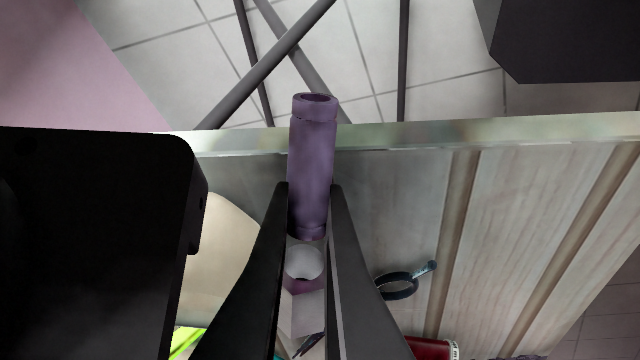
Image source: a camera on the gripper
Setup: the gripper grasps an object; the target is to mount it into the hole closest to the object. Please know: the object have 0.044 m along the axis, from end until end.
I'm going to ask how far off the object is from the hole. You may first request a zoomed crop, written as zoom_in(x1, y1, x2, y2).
zoom_in(210, 50, 460, 300)
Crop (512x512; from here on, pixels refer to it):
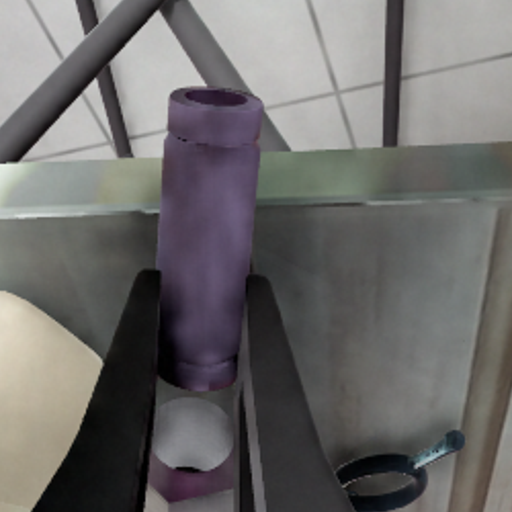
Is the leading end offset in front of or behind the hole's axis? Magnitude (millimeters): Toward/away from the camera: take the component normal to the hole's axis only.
Behind, 1.5 mm
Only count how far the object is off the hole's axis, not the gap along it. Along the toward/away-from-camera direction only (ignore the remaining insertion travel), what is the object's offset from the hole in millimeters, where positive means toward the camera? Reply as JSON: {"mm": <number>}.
{"mm": -1.5}
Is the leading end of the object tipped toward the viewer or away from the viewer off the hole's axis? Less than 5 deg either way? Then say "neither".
Toward
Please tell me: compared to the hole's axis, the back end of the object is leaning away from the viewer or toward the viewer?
Away
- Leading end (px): [196, 370]
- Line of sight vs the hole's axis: 29 deg
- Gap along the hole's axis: 17.4 mm
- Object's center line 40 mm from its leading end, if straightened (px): [210, 195]
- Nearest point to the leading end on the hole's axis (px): [195, 378]
